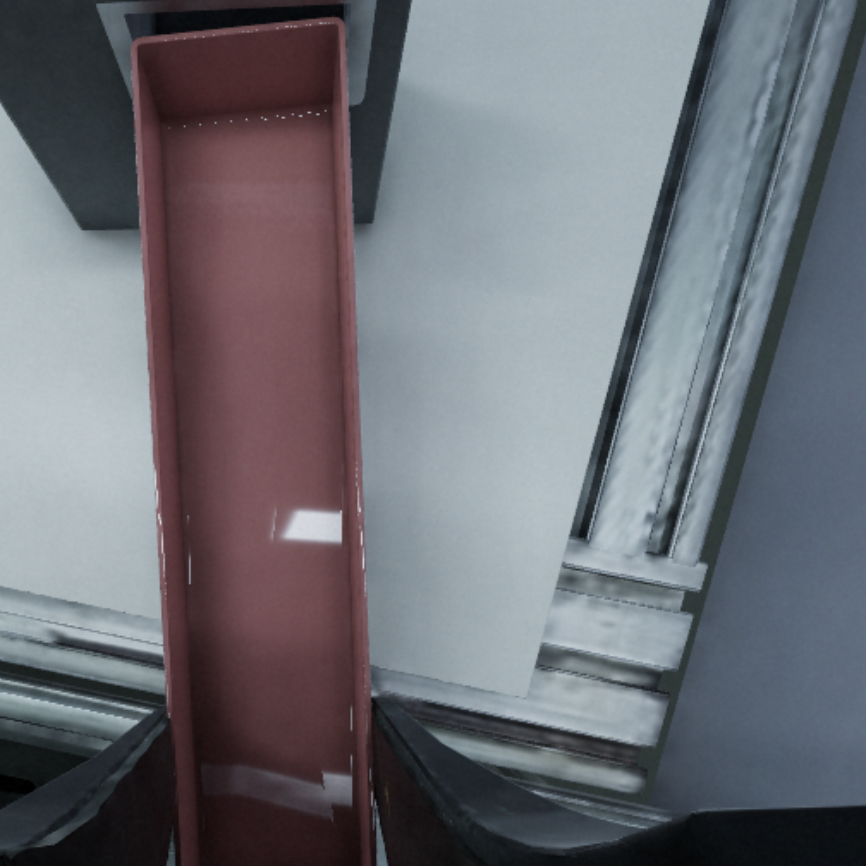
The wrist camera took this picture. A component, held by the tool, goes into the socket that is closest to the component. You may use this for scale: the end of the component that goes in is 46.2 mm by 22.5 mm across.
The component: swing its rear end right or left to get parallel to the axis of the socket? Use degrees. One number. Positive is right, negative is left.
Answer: -3
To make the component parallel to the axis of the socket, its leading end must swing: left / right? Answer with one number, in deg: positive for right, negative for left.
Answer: 3
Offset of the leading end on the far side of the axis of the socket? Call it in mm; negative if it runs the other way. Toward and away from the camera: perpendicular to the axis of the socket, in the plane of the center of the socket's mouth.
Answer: 0
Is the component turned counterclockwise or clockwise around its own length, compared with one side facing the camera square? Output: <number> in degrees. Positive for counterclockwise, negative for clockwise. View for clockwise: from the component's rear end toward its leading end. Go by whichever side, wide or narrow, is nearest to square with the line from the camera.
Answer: 3
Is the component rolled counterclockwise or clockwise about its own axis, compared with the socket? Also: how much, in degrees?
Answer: Clockwise, 1 degree
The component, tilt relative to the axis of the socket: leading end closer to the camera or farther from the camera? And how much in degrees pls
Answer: Farther, 4 degrees
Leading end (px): (241, 73)
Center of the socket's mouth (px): (242, 58)
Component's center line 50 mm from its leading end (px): (251, 295)
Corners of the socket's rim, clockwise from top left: (123, 14), (351, 3), (344, 97), (152, 104)
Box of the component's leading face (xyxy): [130, 14, 343, 122]
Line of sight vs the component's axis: 49 degrees
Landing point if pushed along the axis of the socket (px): (241, 59)
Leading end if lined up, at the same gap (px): (242, 72)
